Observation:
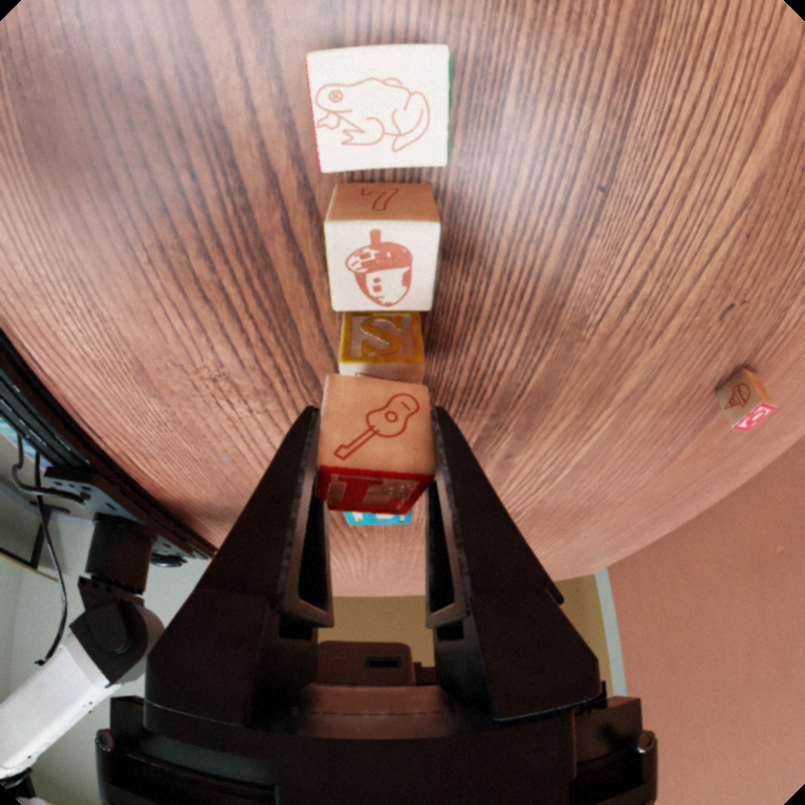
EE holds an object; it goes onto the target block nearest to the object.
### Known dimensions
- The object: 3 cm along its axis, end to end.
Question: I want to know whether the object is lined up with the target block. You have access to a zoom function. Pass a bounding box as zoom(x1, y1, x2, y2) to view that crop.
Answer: zoom(170, 210, 520, 560)
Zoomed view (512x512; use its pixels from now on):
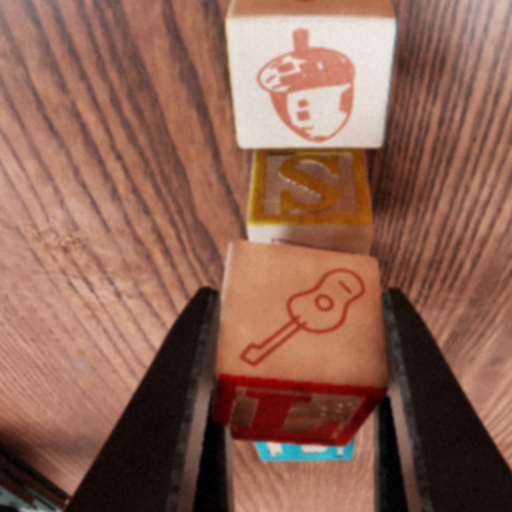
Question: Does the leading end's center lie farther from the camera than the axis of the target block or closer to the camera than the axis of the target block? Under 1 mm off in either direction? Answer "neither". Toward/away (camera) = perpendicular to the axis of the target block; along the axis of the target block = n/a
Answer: closer
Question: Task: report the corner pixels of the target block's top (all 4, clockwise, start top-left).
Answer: (245, 225), (374, 224), (364, 298), (255, 299)
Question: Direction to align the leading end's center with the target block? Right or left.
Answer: right
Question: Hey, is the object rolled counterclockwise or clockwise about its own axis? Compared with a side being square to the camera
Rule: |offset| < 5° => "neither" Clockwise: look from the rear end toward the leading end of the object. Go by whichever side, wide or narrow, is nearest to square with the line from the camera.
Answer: clockwise
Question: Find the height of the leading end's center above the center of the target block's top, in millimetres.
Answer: 17.0 mm
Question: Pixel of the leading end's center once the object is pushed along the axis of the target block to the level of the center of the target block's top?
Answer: (293, 230)
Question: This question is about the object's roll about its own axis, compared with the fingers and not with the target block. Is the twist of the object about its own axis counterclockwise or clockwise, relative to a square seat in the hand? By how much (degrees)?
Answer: clockwise, 12°
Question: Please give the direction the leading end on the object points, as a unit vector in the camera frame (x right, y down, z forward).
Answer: [-0.04, -0.80, 0.60]
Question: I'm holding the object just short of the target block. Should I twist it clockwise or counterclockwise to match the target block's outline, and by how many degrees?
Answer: Counterclockwise, 12 degrees.
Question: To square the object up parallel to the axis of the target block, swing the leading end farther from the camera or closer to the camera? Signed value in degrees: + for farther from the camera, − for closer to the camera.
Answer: 0
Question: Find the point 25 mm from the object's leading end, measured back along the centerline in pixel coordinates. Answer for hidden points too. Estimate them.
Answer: (291, 394)
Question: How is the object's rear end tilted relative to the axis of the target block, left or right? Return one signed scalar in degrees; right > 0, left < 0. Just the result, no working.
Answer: 0
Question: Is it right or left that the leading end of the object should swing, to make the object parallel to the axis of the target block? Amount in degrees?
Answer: 0°
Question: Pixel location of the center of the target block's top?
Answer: (310, 265)
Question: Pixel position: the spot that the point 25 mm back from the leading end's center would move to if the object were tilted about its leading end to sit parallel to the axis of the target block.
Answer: (291, 395)
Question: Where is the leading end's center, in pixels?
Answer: (292, 289)
